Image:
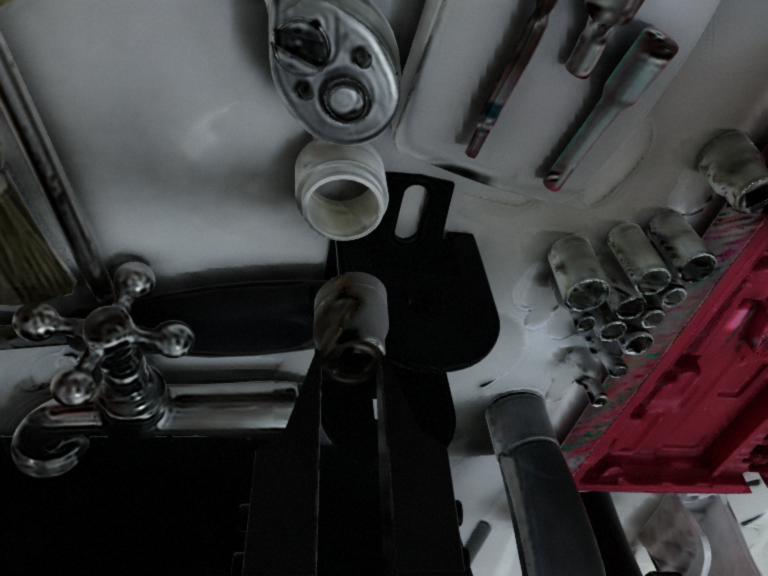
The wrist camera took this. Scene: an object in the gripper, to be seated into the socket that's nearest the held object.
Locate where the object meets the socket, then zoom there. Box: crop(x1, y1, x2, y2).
crop(180, 100, 470, 390)
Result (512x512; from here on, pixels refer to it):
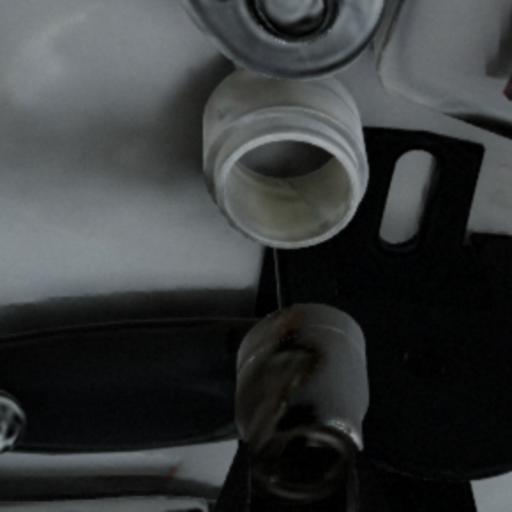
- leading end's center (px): (300, 350)
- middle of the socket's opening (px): (288, 193)
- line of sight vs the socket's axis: 36 degrees
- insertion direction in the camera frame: [-0.12, -0.67, 0.73]
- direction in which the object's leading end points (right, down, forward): [-0.05, -0.65, 0.76]
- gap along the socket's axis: 2.76 cm
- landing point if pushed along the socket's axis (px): (287, 239)
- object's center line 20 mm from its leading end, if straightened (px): (311, 447)

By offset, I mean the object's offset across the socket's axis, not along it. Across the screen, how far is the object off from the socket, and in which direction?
1.1 mm to the left

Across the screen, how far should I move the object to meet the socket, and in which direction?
1.1 mm to the right

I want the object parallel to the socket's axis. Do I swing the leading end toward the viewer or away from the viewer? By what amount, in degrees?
toward, 2 degrees

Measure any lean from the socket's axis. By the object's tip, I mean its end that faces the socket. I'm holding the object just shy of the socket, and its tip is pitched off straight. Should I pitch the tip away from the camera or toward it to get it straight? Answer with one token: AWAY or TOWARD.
TOWARD

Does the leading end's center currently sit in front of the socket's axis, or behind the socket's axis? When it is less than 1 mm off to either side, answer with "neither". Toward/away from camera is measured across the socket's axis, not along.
behind

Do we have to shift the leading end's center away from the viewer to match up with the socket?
no

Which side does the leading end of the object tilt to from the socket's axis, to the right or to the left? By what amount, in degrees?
right, 4 degrees

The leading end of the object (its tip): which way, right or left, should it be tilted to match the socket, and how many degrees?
Left, 4°
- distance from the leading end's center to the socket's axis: 0.96 cm
